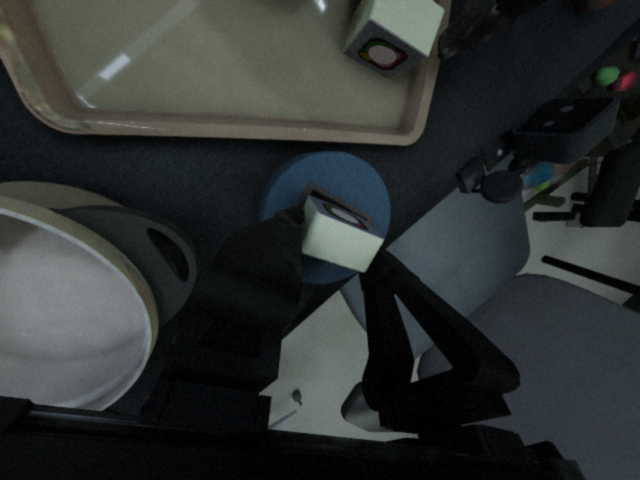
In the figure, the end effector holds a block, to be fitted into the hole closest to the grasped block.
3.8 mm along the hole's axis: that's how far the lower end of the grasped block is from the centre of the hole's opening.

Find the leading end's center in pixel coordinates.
[329, 221]
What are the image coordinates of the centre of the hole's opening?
[331, 224]
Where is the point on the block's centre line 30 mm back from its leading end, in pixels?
[340, 241]
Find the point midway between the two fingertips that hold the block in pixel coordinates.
[332, 229]
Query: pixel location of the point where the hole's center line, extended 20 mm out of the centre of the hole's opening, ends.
[344, 233]
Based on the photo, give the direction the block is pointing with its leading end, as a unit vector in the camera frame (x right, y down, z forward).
[-0.15, -0.40, 0.90]
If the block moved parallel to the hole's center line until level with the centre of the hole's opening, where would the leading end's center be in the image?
[327, 220]
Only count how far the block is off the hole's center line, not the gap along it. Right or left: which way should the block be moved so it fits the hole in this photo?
right
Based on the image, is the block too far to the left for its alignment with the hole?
Yes
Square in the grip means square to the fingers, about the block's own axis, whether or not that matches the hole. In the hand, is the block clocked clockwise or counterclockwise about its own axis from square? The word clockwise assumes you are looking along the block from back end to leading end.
Counterclockwise
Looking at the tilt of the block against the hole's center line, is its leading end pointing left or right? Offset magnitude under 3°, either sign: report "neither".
Right
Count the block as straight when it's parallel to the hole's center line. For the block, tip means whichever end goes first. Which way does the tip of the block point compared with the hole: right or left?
Right
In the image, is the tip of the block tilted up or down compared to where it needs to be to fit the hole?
up
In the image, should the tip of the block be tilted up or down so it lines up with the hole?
down
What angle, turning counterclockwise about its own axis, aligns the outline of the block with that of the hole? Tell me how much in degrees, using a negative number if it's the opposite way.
-5.5
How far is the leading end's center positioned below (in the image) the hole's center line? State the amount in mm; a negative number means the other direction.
-3
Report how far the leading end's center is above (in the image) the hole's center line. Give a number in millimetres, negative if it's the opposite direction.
3
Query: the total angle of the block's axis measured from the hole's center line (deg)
9.4°
